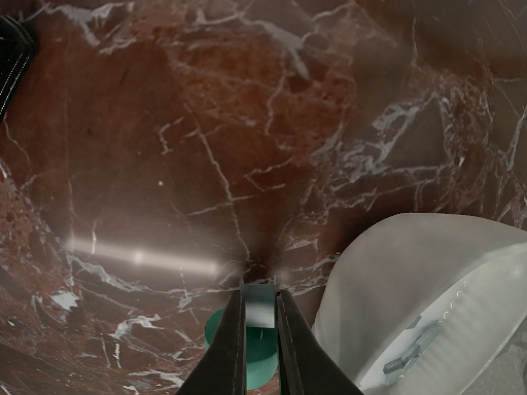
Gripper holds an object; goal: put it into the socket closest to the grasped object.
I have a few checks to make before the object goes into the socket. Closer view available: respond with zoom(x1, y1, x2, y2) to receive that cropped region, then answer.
zoom(200, 250, 320, 370)
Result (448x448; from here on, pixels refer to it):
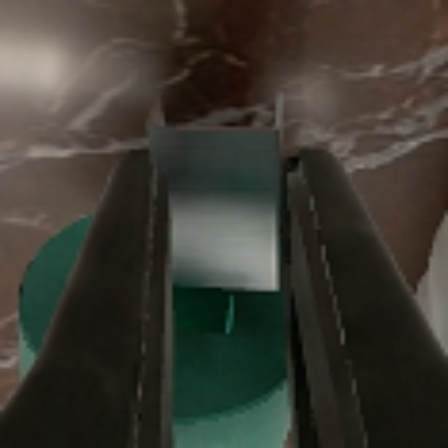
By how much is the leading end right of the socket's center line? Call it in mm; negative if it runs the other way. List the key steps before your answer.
Leading end at (225, 268), socket at (167, 301)
Gap along the axis ≈ 6.2 mm
Pushed straight in, it lands at (220, 302)
Its miss has a component of 52.0 px right
Scale that way ≈ 8.69 px/mm
Offset = 52.0 / 8.69 = 6.0 mm
Final answer: 6.0
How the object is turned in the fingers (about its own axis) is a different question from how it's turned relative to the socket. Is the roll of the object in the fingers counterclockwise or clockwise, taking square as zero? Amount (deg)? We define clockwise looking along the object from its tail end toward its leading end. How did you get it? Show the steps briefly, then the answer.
Across its leading end, its midline runs from (168, 265) to (283, 270)
Square in the fingers, that would run from (167, 270) to (283, 264)
So it's rolled about 8° clockwise
Final answer: clockwise, 8°
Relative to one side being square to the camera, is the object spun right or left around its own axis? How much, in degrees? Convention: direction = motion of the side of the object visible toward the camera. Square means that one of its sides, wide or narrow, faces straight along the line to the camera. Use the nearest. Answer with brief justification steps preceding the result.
Across its leading end, its midline runs from (168, 265) to (283, 270)
Square to the camera, that would run from (167, 271) to (283, 264)
So it's rolled about 8° left
Final answer: left, 8°
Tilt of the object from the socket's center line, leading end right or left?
right
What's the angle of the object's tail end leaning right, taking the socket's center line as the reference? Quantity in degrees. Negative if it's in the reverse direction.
-9
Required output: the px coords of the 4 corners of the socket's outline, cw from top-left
(108, 268), (234, 283), (230, 334), (98, 317)
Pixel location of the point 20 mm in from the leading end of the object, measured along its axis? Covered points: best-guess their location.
(217, 134)
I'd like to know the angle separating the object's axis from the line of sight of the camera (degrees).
43°
